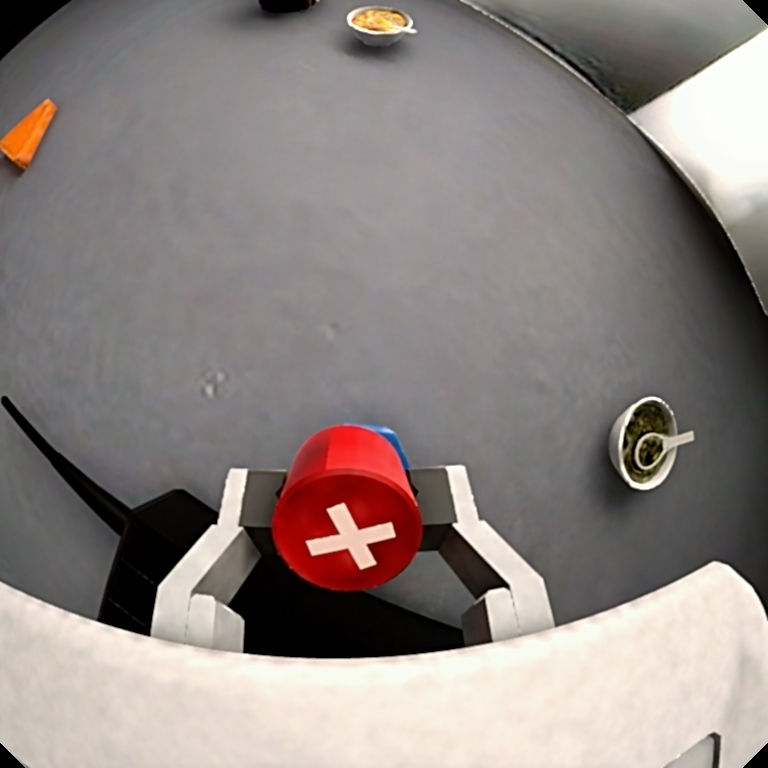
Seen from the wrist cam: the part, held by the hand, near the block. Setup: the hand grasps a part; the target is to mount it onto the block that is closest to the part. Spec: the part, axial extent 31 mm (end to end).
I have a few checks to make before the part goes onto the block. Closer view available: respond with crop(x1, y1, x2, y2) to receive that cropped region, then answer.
crop(280, 380, 500, 600)
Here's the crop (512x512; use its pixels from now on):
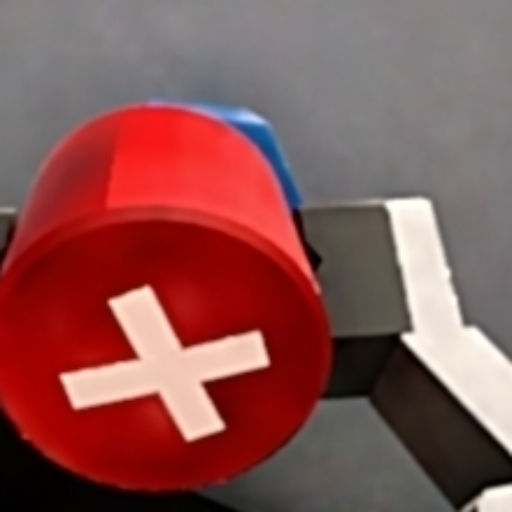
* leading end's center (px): (156,226)
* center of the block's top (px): (195,222)
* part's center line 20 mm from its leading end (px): (156,308)
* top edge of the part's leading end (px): (155,102)
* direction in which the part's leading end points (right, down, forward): [-0.09, -0.16, 0.98]

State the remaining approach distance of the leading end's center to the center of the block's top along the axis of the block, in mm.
Unclear from nearly end-on: probably 2 to 14 mm. A look from the side would settle it.
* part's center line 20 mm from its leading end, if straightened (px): (154,267)
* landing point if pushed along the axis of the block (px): (157,209)

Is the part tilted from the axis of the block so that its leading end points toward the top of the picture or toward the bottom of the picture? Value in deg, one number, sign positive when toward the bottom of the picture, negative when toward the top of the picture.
-13

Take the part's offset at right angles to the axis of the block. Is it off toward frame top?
Yes

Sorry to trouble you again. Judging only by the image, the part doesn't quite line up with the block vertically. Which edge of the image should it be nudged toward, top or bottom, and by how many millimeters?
Bottom, 2 mm
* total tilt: 13 degrees
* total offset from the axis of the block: 5 mm
